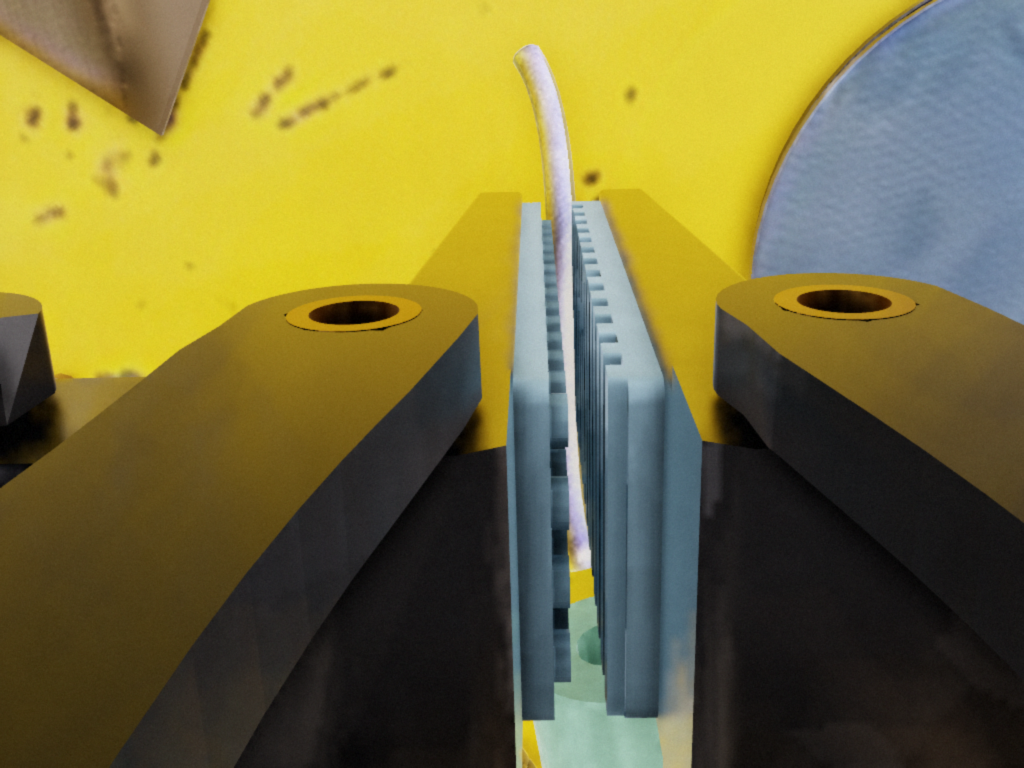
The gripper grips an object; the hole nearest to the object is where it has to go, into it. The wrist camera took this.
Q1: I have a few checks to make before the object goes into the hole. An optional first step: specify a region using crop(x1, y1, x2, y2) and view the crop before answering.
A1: crop(340, 210, 850, 720)
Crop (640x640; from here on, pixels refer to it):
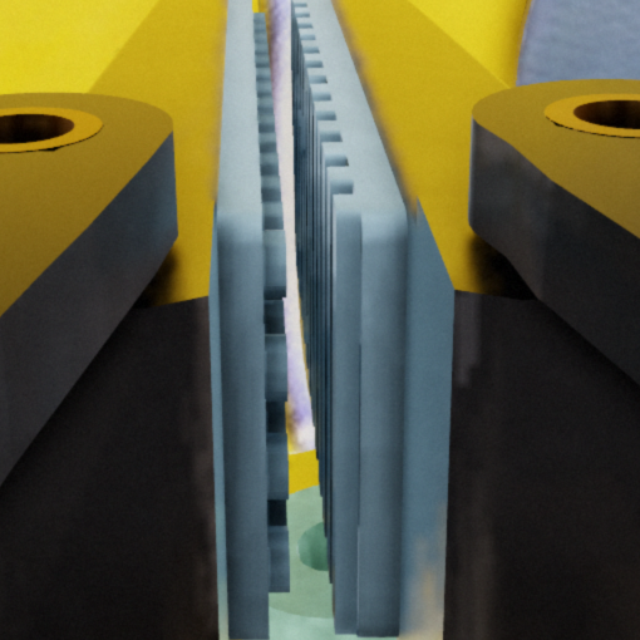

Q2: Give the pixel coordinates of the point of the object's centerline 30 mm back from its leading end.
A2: (279, 102)

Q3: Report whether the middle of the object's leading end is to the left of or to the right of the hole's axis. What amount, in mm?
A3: Left, 2.5 mm

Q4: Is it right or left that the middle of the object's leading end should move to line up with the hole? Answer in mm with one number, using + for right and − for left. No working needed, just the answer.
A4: 2.5

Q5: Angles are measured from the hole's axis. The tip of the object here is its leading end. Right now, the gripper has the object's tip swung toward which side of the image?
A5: Left

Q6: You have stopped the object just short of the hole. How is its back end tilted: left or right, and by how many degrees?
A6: Right, 5°

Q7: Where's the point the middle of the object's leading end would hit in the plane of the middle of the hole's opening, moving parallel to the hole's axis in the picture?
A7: (319, 547)

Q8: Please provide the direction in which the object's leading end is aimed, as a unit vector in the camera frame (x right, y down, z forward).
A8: [0.06, 0.99, -0.11]

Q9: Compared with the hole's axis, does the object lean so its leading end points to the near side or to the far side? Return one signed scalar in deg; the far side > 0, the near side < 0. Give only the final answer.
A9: -26

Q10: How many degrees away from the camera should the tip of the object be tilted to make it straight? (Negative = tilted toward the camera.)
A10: 26°

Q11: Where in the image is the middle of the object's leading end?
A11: (304, 453)

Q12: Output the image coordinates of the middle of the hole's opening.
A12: (348, 542)
